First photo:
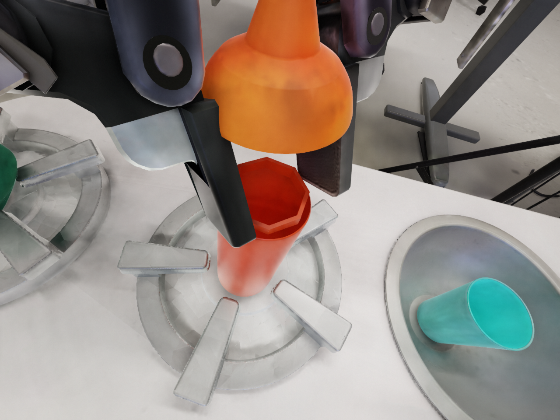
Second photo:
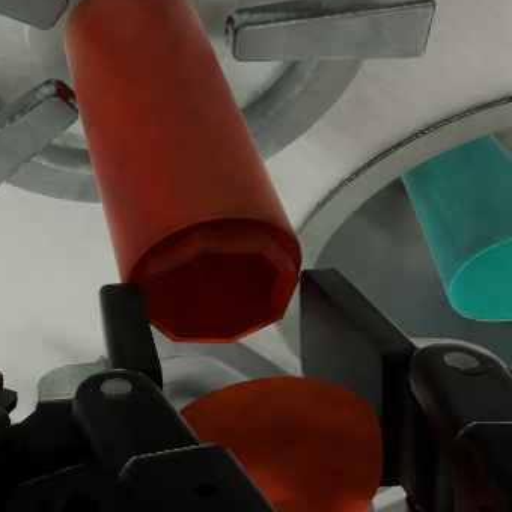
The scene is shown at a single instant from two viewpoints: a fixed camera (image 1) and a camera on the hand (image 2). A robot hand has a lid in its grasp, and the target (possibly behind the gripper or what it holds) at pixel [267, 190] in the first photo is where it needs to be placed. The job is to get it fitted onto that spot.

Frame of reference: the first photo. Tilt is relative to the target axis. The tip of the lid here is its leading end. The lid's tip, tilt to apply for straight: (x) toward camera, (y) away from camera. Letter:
y

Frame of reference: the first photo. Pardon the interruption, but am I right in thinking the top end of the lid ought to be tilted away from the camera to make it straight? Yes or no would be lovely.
No

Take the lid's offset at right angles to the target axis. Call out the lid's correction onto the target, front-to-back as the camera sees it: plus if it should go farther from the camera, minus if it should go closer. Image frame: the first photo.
-2.6 mm

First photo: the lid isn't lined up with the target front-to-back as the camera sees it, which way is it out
back, away from the camera

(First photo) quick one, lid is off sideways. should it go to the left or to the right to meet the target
to the right

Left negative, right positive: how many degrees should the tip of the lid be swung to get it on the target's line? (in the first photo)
-5°

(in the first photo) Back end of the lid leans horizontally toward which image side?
Left
